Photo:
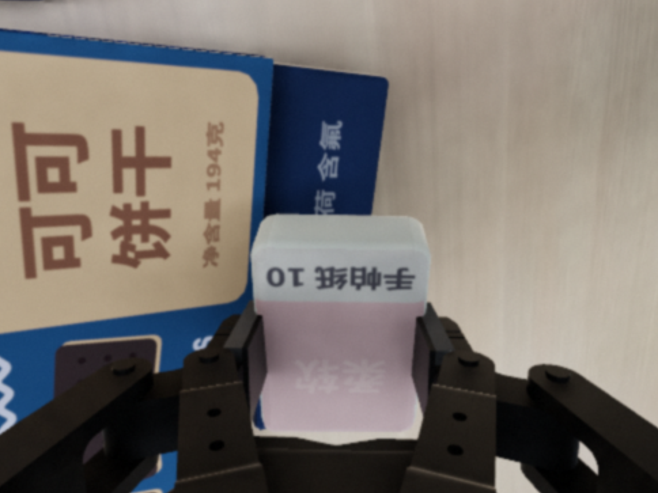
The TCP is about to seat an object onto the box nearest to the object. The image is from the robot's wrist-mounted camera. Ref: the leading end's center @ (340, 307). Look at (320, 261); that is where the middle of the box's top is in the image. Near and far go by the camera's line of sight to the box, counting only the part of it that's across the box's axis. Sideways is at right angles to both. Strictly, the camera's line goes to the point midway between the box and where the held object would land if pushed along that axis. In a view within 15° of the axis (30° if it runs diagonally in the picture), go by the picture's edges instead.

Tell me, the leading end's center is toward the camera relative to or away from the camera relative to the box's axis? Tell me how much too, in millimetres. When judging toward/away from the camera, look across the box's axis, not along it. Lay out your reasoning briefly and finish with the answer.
Leading end at (340, 307), box at (320, 261)
Gap along the axis ≈ 40.4 mm
Pushed straight on, it lands at (298, 265)
Its miss has a component of 13.9 px toward the camera
Scale that way ≈ 1.92 px/mm
Offset = 13.9 / 1.92 = 7.2 mm
So: toward, 7.2 mm
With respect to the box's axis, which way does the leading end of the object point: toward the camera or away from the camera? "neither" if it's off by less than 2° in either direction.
away
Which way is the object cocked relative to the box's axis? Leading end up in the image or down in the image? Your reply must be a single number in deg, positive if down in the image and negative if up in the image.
-25
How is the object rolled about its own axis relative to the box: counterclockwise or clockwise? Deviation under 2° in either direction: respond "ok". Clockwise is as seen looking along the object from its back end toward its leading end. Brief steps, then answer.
Across its leading end, its midline runs from (268, 305) to (413, 308)
Matched to the box, that would run from (268, 300) to (412, 314)
So it's rolled about 5° counterclockwise
So: counterclockwise
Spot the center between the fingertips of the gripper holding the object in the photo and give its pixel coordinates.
(339, 333)
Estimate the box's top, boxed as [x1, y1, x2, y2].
[257, 66, 386, 429]
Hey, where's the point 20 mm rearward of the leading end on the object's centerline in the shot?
(340, 345)
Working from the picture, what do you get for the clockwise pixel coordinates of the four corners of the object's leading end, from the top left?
(263, 211), (423, 214), (405, 386), (272, 383)
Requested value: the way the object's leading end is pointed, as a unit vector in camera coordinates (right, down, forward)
[0.02, -0.42, 0.91]
